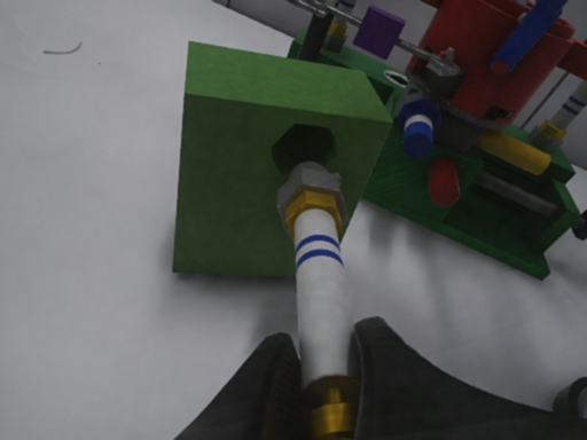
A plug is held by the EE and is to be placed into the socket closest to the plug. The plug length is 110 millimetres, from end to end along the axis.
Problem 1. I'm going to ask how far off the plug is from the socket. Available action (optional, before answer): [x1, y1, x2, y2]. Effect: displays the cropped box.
[110, 80, 440, 410]
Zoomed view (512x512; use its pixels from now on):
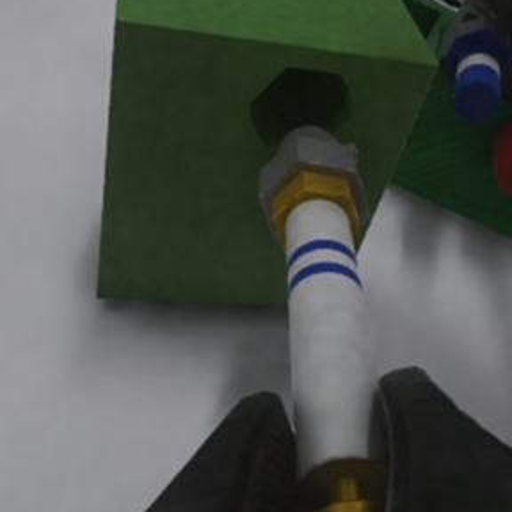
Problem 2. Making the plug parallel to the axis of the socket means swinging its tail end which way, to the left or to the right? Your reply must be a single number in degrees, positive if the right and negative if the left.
4
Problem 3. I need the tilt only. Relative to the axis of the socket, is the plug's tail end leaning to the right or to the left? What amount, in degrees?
4° left
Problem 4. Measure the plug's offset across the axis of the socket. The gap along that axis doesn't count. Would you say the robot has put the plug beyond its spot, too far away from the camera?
Yes
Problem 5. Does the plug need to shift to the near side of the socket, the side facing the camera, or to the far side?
near
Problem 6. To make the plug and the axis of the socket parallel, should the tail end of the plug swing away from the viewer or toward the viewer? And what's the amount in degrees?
12° away
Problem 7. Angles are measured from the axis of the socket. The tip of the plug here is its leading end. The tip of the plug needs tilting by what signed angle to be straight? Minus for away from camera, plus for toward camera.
+12°
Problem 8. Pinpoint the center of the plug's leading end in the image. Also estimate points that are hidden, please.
[308, 150]
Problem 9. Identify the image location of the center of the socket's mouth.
[301, 111]
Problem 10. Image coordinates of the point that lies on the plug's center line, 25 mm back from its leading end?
[314, 201]
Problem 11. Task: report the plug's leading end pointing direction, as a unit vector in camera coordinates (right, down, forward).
[-0.02, -0.54, 0.84]
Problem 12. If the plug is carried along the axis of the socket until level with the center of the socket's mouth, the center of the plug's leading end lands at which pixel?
[302, 131]
